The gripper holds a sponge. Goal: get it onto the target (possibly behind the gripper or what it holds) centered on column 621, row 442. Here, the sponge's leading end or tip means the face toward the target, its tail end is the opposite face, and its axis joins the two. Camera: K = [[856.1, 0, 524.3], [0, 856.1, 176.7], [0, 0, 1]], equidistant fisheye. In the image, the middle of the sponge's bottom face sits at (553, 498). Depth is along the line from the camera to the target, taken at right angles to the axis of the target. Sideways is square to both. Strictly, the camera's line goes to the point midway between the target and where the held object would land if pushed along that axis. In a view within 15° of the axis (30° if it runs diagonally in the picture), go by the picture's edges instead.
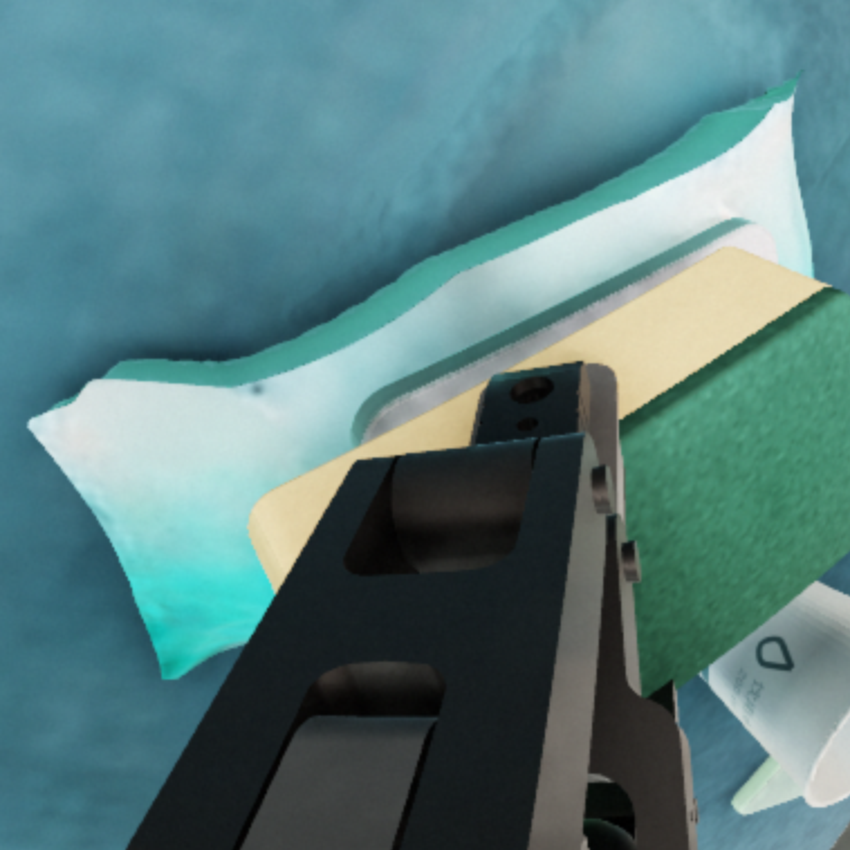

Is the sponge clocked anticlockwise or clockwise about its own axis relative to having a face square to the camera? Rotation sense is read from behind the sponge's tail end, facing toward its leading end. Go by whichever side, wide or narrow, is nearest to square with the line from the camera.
clockwise
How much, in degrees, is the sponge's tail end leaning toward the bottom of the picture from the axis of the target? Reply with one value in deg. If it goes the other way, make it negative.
0
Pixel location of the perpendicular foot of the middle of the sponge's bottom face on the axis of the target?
(653, 465)
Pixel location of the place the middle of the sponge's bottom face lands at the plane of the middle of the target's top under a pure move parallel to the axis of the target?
(524, 472)
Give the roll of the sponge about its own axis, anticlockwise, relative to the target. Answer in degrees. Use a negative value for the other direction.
2
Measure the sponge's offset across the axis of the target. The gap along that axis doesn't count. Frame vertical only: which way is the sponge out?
Toward the bottom
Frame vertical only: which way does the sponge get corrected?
Toward the top
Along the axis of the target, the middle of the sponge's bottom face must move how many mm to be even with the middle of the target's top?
11.0 mm
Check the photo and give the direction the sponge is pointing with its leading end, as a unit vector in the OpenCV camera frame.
[-0.50, -0.19, 0.84]
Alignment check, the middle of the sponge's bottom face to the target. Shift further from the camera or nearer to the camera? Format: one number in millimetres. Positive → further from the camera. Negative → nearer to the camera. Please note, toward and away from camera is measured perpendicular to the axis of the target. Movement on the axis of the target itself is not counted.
16.5
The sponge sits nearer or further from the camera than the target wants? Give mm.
Nearer, 16.5 mm.
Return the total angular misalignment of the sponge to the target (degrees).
0
